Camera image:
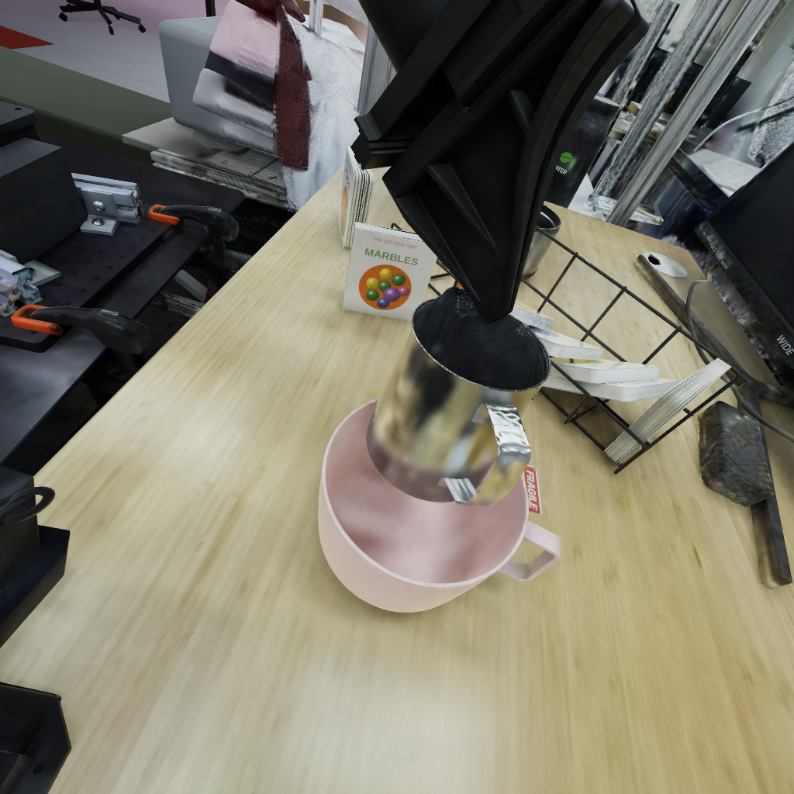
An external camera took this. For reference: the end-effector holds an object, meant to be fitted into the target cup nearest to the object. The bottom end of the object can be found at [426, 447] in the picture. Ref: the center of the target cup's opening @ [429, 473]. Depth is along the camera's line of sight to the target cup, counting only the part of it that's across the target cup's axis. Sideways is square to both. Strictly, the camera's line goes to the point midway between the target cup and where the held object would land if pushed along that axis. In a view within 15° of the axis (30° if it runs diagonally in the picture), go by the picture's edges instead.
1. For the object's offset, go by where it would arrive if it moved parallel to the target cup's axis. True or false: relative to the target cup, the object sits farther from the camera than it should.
True

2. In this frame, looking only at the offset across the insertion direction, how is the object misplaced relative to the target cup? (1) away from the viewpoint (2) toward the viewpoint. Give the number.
1

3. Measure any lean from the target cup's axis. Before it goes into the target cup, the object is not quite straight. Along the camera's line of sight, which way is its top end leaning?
Away from the camera

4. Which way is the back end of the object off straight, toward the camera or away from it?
Away from the camera, by 3°.

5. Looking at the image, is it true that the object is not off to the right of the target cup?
Yes

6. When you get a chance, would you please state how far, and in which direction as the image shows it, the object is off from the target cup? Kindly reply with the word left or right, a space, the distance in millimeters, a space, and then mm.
left 8.5 mm

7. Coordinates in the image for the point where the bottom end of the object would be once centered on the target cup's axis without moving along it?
[431, 468]

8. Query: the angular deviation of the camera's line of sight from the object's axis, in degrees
42°

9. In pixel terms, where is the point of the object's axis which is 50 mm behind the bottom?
[455, 390]

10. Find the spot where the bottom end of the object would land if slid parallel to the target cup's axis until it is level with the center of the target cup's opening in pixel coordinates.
[424, 452]
